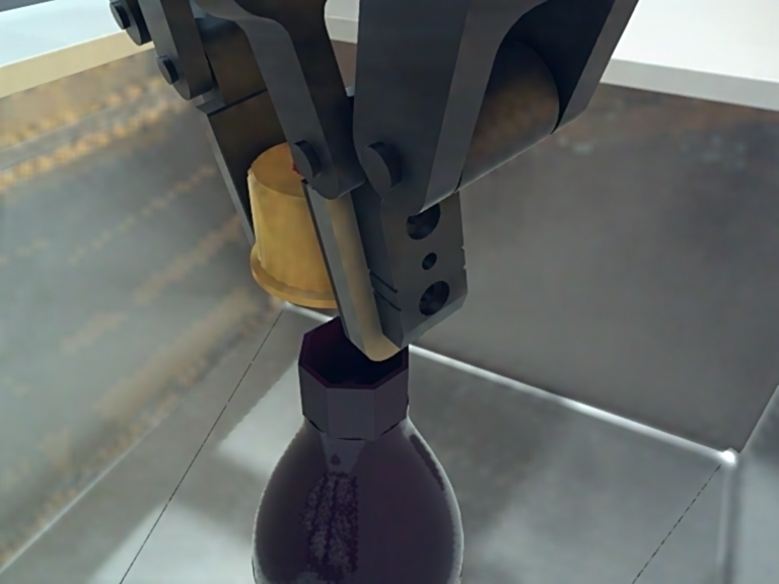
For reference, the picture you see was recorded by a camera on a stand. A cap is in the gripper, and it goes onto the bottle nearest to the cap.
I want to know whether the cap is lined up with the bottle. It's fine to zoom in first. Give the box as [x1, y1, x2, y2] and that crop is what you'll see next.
[210, 170, 510, 470]
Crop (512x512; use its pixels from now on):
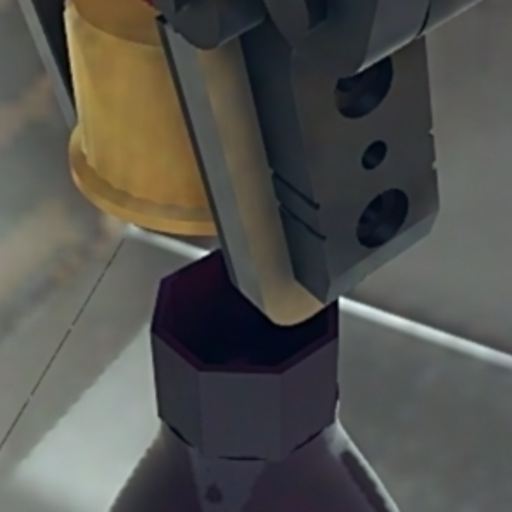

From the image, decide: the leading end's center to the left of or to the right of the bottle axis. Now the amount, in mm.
3 mm left

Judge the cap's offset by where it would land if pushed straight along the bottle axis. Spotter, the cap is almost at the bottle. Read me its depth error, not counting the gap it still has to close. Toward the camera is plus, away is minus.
+2 mm

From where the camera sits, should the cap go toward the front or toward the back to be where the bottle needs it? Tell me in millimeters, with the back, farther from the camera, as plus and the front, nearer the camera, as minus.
+2 mm

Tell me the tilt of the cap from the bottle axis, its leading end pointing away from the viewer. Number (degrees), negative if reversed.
-1.5
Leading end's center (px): (214, 150)
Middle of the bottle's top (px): (246, 306)
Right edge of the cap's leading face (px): (356, 146)
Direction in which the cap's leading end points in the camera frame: [-0.01, 0.82, 0.57]
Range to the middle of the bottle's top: 14.1 cm
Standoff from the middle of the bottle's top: 26 mm
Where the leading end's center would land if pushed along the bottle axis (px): (221, 316)
